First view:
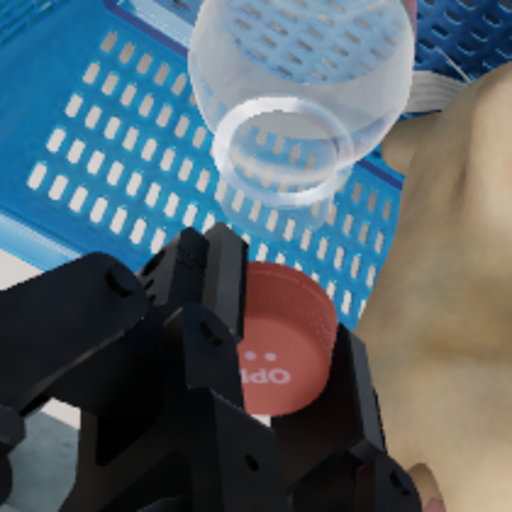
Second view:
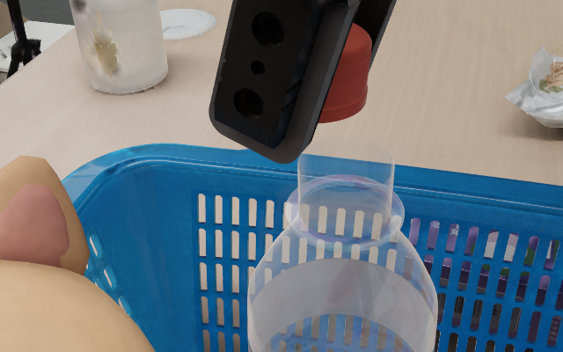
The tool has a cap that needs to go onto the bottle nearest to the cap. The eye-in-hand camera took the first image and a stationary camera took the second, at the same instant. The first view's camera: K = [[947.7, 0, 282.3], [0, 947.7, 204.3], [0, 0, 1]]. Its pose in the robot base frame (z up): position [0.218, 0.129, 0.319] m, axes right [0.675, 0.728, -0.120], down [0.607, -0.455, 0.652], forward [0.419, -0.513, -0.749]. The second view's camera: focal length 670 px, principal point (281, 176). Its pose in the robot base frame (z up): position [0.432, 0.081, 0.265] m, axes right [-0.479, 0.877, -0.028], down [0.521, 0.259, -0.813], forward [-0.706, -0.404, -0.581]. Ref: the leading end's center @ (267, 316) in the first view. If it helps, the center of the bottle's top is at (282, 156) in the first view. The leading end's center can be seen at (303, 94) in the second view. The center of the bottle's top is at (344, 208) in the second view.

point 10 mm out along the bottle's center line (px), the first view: (277, 184)
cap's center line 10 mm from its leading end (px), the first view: (259, 350)
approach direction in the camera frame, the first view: [0.12, -0.65, 0.75]
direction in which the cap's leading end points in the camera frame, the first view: [0.14, -0.58, 0.80]
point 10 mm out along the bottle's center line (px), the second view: (345, 178)
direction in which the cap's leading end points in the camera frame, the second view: [-0.05, 0.84, 0.54]
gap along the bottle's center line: 38 mm
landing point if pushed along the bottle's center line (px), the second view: (304, 220)
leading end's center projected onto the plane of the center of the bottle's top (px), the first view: (288, 196)

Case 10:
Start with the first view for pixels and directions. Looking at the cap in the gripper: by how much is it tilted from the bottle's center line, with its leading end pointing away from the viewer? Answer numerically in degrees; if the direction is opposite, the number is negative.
5

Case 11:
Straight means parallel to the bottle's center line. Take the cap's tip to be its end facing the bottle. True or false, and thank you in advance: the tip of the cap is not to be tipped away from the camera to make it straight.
True

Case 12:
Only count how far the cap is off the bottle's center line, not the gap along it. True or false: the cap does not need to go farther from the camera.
True

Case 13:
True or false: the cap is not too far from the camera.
False

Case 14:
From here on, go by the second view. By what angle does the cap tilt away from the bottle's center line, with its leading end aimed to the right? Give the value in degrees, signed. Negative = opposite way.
-5

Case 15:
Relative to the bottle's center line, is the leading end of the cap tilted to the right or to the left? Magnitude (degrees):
left, 5°

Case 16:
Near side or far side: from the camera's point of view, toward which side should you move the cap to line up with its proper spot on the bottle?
Far side

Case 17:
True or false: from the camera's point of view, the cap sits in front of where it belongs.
True
